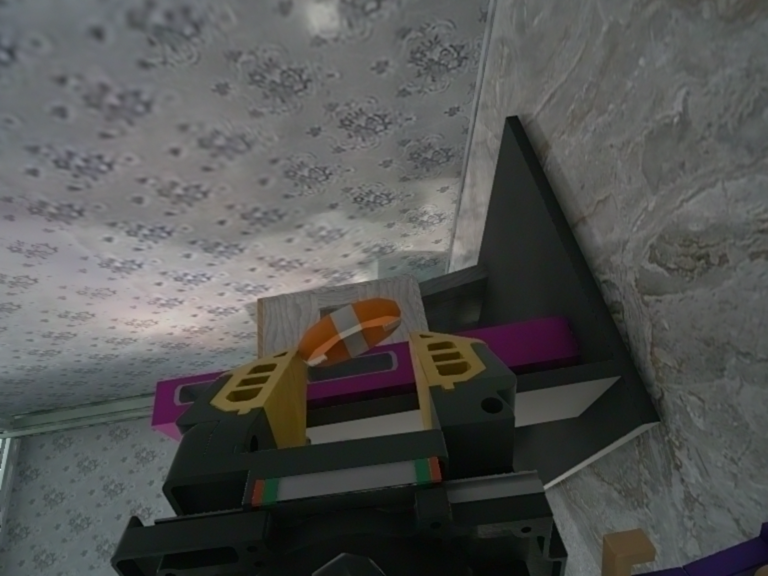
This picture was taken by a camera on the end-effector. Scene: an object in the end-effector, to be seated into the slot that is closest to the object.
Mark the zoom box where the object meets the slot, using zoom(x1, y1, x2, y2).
zoom(240, 240, 440, 440)
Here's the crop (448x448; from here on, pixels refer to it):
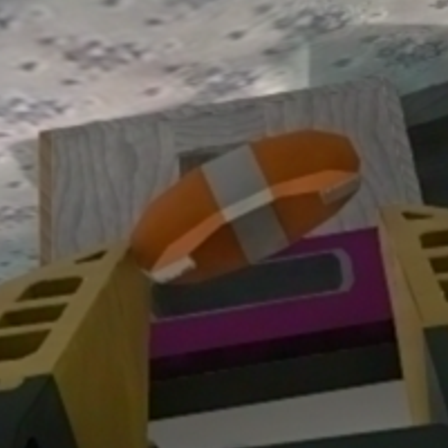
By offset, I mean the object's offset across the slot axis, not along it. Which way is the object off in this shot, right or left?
It's off to the right.
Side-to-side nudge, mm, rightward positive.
-6.6 mm
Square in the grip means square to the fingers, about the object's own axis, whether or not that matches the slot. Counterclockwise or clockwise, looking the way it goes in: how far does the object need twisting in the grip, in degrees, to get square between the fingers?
clockwise, 19.0 degrees
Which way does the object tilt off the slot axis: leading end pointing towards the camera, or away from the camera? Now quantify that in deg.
away, 10.8°
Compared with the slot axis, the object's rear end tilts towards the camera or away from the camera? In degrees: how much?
towards, 10.8°
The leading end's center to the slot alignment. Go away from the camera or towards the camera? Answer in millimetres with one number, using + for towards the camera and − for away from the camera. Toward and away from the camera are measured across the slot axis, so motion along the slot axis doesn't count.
-4.7
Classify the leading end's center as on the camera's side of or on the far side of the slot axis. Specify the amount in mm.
camera's side, 4.7 mm
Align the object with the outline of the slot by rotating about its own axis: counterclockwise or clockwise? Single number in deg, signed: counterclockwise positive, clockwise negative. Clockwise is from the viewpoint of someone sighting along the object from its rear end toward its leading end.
-16.8
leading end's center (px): (261,238)
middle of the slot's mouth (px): (246,285)
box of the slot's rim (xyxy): [149, 250, 344, 320]
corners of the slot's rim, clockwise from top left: (149,281), (338,250), (344,288), (151,320)
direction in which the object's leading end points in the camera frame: [0.05, 0.36, 0.93]
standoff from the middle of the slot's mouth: 32.0 mm
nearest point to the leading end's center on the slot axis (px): (226,228)
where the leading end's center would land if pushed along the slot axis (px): (277,293)
